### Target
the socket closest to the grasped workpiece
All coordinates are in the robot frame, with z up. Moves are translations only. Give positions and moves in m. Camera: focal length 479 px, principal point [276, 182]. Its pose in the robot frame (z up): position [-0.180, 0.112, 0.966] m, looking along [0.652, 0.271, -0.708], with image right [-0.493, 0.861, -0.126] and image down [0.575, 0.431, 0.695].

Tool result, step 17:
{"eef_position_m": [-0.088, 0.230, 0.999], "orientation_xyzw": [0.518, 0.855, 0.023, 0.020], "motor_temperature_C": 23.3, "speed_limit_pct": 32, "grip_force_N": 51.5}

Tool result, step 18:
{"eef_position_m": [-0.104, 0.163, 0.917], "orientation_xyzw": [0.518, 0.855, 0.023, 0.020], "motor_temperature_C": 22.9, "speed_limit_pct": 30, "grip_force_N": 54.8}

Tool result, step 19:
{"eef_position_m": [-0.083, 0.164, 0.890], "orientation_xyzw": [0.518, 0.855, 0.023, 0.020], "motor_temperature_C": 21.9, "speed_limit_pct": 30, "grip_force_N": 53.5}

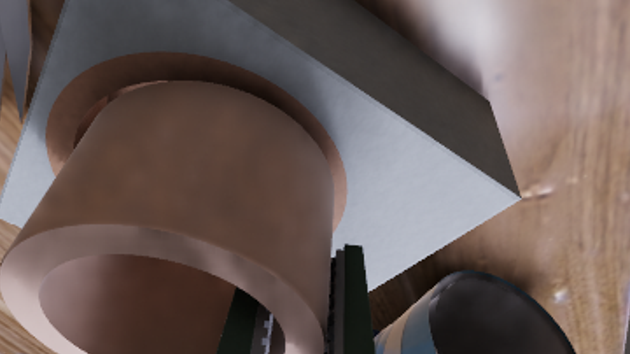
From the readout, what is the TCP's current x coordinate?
-0.083 m
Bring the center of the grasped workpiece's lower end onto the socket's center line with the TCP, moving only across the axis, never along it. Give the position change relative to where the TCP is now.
[0.007, -0.003, 0.000]
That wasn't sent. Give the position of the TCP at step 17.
[-0.088, 0.230, 0.999]
